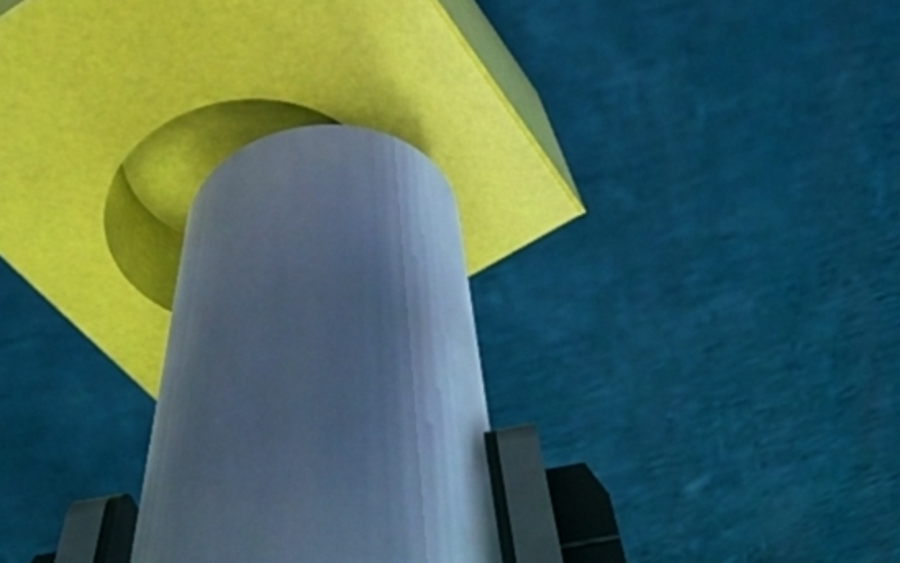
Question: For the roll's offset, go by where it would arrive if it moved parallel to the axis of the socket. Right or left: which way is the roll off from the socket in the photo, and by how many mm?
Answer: Right, 13.2 mm

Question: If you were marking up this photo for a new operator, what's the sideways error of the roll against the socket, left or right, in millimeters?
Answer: Right, 13.2 mm

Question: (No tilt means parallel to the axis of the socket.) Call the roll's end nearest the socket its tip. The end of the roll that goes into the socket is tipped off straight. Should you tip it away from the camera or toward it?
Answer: away

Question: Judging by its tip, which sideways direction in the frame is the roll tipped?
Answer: Right

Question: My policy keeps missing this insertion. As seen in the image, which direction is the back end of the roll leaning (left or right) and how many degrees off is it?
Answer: Left, 2.5 degrees

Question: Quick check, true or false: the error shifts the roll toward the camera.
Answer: True

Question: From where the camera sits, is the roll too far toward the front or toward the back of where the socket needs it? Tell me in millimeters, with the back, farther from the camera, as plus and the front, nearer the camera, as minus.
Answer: -4.9 mm
